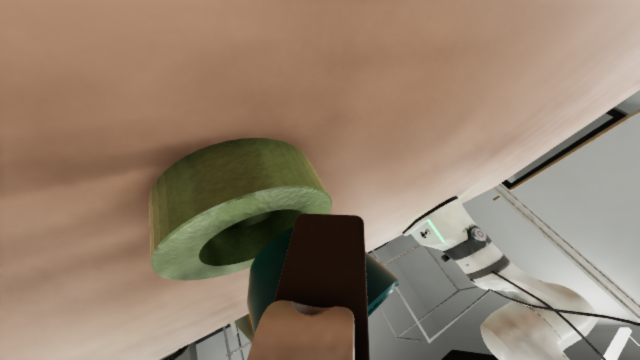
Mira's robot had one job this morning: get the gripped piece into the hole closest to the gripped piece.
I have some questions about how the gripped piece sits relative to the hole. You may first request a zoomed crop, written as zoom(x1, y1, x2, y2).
zoom(110, 70, 400, 360)
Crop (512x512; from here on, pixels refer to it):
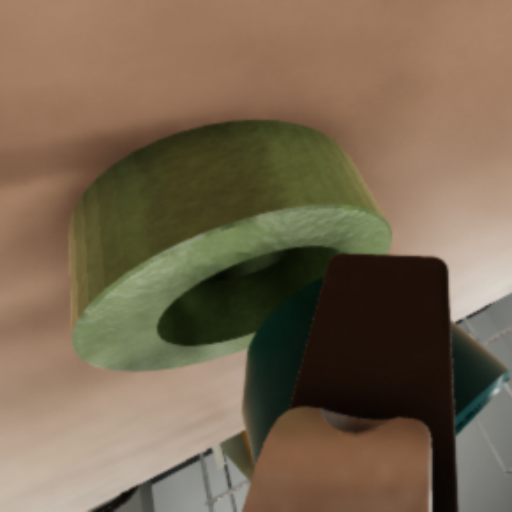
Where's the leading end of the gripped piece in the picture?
(317, 321)
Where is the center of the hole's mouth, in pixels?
(263, 299)
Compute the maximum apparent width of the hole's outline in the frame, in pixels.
203
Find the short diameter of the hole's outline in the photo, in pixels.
71
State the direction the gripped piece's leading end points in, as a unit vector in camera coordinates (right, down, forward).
[-0.59, -0.58, 0.56]
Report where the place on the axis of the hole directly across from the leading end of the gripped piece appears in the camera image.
(278, 345)
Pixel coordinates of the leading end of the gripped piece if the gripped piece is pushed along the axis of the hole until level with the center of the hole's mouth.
(300, 277)
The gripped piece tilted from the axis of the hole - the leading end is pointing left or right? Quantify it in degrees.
9.6° left
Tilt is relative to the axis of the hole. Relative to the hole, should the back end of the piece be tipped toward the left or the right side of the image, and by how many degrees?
Toward the left side, 9.6 degrees
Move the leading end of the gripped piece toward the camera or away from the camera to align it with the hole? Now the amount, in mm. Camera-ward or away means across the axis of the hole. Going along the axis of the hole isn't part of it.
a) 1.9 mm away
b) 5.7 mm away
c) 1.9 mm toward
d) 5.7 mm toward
b
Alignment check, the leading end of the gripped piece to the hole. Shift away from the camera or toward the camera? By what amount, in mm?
5.7 mm away
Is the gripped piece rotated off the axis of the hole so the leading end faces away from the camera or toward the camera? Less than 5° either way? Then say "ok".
away
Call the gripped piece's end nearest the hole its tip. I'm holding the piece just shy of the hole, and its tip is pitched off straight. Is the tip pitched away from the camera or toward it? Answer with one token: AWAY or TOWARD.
AWAY
